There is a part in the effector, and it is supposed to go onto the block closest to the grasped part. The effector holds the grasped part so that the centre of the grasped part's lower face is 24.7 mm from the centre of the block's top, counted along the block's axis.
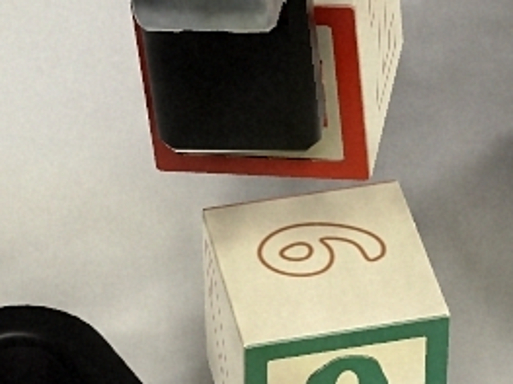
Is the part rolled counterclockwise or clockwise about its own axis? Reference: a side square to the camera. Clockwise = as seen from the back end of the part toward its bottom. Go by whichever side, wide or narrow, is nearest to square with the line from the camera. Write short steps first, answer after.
Across its bottom, its midline runs from [177, 100] to [387, 109]
Square to the camera, that would run from [175, 117] to [388, 92]
So it's rolled about 14° clockwise
Answer: Clockwise
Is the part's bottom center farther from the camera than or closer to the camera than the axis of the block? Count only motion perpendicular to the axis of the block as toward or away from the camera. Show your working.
Bottom at [281, 104], block at [322, 260]
Gap along the axis ≈ 24.7 mm
Pushed straight on, it lands at [283, 238]
Its miss has a component of 21.6 px farther from the camera
Scale that way ≈ 4.63 px/mm
Offset = 21.6 / 4.63 = 4.7 mm
Answer: Farther
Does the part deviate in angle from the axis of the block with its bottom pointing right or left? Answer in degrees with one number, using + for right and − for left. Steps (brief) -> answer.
Bottom at [281, 104]
10 mm back along its center line: [275, 48]
If it were straight, that would be at [281, 47]
The difference has a component of 6.0 px left
At about 7.37 px/mm, that's 6.0 / 7.37 = 0.8 mm
Its back end leans asin(0.8 / 10) = 5° that way, so its bottom points right
Answer: 5
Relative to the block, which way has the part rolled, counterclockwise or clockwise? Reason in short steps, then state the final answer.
Across its bottom, its midline runs from [177, 100] to [387, 109]
Matched to the block, that would run from [177, 126] to [386, 82]
So it's rolled about 22° clockwise
Answer: Clockwise
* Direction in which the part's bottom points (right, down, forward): [0.13, 0.72, 0.68]
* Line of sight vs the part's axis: 51 degrees
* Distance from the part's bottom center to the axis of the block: 7.4 mm
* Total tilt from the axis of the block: 5 degrees
